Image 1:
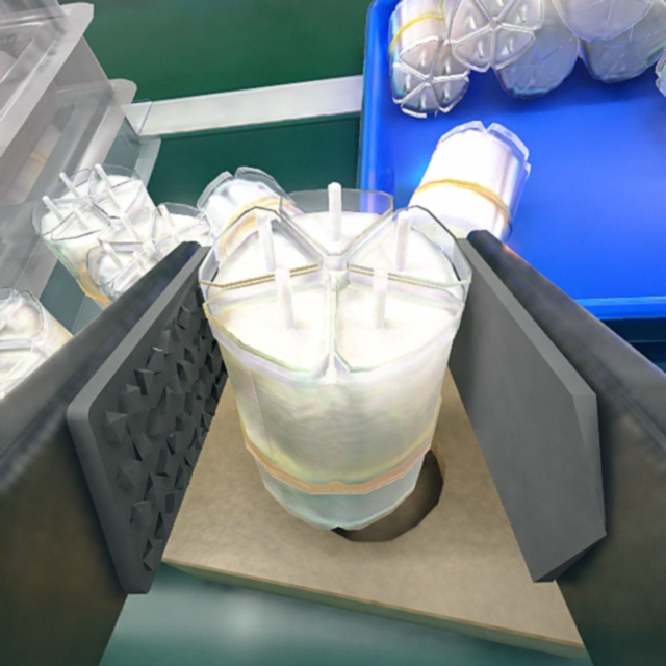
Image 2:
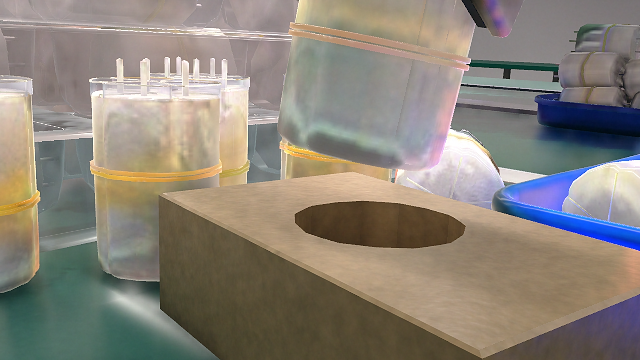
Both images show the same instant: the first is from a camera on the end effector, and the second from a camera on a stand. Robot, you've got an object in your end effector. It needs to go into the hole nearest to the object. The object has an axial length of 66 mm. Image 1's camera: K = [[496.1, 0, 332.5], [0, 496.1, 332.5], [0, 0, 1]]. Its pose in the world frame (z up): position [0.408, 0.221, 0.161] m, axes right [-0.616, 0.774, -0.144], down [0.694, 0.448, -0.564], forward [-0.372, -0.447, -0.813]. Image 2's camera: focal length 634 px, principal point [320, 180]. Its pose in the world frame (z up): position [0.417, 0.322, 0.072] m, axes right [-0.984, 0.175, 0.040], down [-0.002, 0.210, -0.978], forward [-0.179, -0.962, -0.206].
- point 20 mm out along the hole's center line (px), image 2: [383, 135]
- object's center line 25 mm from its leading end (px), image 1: [338, 392]
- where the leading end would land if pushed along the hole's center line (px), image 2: [352, 218]
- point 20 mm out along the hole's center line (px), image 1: [362, 433]
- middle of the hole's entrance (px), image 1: [369, 463]
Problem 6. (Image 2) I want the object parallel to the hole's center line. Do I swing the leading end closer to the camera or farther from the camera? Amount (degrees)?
1° farther
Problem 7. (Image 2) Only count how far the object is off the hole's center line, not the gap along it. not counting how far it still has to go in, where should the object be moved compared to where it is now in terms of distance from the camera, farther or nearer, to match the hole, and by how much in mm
nearer, 1.4 mm
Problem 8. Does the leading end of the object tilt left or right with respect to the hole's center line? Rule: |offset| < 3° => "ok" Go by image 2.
left
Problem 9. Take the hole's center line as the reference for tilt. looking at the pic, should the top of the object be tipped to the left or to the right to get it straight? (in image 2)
left
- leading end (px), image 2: [356, 150]
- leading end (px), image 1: [340, 451]
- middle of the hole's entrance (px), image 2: [378, 221]
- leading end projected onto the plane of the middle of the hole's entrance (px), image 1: [348, 474]
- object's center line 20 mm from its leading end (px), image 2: [375, 63]
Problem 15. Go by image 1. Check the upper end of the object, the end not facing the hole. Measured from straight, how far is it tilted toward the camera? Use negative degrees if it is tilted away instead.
-4°
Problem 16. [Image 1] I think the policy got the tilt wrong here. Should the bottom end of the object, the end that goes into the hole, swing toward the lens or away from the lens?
away
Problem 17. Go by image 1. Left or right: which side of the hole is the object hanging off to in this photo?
left
